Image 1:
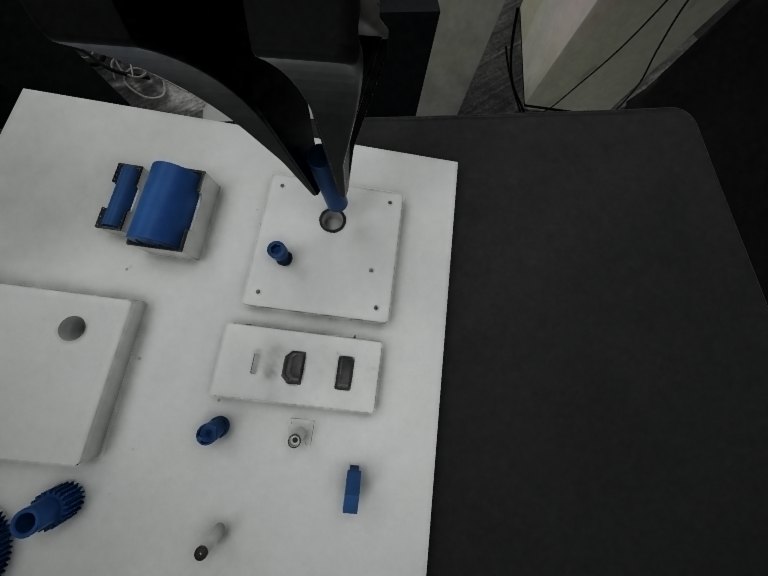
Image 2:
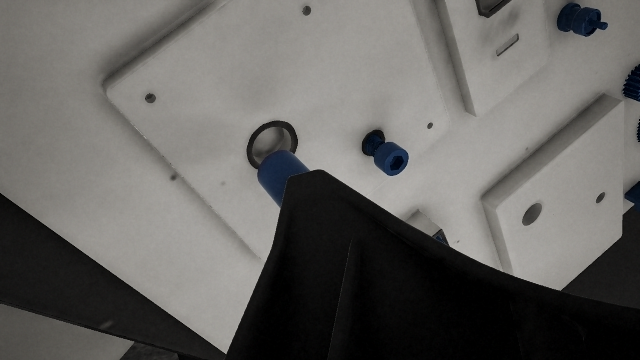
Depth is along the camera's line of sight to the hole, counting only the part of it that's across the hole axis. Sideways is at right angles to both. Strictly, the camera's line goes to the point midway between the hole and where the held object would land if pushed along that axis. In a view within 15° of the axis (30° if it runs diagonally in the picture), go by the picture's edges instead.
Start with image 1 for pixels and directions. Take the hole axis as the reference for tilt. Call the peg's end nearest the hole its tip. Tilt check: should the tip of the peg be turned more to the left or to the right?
left
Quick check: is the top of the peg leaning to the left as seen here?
Yes.
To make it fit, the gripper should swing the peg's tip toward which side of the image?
Left
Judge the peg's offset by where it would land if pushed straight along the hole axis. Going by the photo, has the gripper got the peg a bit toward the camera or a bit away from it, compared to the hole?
A bit away from the camera, 3 mm.
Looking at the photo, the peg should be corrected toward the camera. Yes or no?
Yes
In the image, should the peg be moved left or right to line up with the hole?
Left
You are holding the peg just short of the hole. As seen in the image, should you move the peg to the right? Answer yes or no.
No
